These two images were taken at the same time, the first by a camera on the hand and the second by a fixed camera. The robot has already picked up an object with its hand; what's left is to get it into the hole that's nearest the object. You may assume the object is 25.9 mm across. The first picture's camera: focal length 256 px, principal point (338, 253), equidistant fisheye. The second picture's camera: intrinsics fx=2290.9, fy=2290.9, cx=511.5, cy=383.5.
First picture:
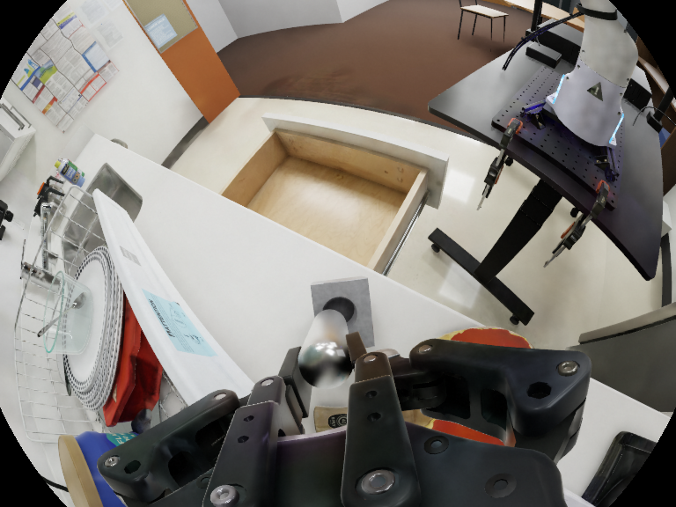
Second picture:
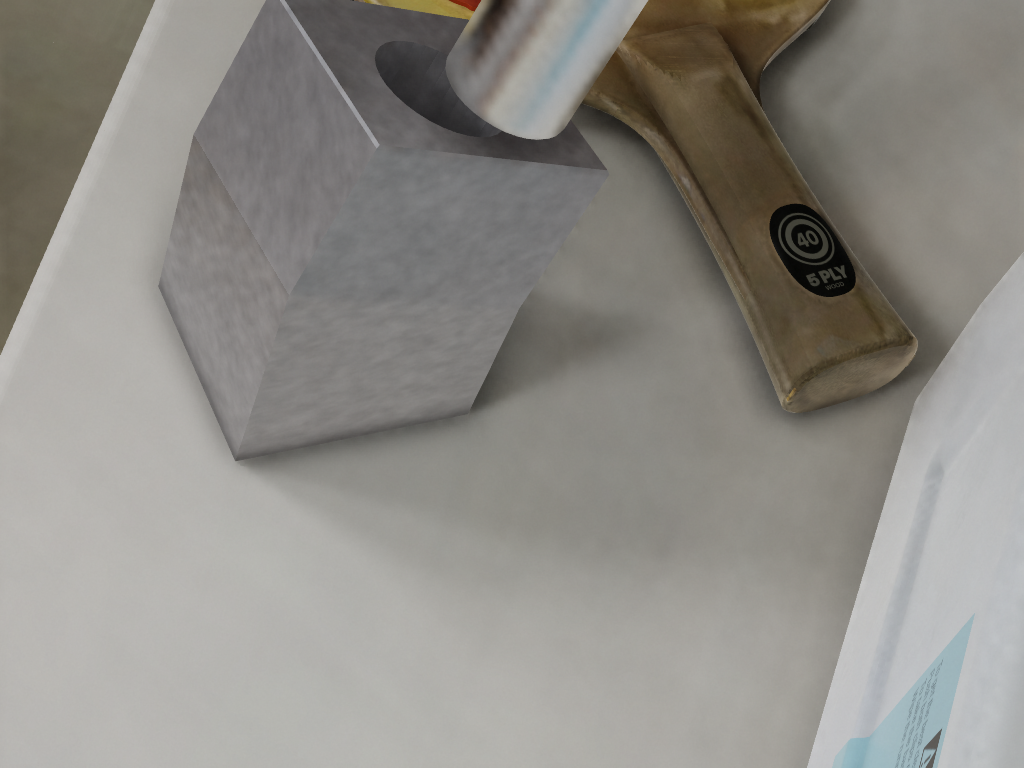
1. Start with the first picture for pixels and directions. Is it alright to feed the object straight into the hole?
No. Shift the object 8 mm right and 8 mm up in the image. Then guide it straight in.
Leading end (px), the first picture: (329, 325)
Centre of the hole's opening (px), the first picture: (339, 314)
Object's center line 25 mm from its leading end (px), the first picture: (329, 332)
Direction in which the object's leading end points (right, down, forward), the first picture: [-0.01, 0.07, 1.00]
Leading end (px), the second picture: (502, 98)
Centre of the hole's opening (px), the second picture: (441, 88)
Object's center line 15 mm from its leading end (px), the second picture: (540, 37)
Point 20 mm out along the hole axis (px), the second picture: (491, 5)
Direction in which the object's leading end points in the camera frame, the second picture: [-0.48, 0.69, 0.55]
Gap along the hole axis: 6 mm
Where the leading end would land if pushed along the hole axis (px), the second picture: (488, 121)
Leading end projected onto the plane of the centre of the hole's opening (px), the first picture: (329, 323)

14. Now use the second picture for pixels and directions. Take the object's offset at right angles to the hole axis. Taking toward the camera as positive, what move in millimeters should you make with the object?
-1 mm

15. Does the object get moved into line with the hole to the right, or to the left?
left

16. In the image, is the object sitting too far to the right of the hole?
Yes
